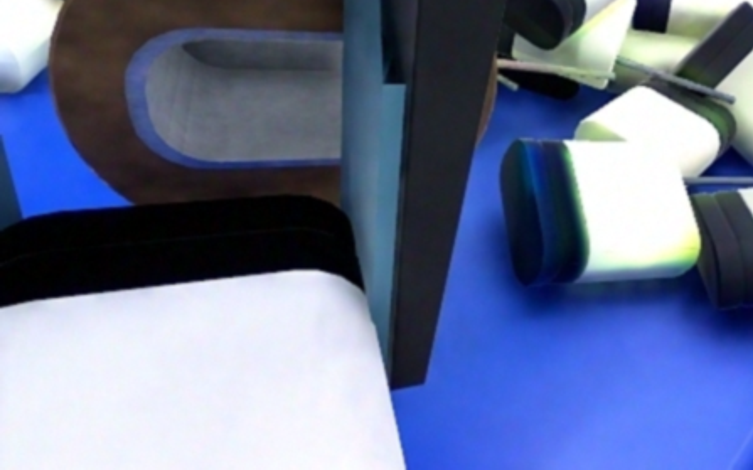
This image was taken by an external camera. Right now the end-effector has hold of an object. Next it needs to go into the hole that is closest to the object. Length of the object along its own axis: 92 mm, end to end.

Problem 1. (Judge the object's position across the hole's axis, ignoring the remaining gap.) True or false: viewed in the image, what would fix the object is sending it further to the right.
True
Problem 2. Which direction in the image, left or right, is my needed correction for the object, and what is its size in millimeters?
Right, 13 mm
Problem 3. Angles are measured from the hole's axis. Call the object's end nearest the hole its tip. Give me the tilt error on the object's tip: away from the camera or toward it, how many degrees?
Away from the camera, 6°
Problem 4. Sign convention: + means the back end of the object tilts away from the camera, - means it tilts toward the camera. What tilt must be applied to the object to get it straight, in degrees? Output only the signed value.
+6
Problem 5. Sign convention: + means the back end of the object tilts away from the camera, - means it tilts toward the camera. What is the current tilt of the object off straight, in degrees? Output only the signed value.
-6
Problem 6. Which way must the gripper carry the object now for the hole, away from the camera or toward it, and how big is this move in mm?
Toward the camera, 7 mm.
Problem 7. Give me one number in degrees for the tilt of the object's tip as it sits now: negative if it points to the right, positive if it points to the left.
+2°
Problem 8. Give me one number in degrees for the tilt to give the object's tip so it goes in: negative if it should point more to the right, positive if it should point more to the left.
-2°
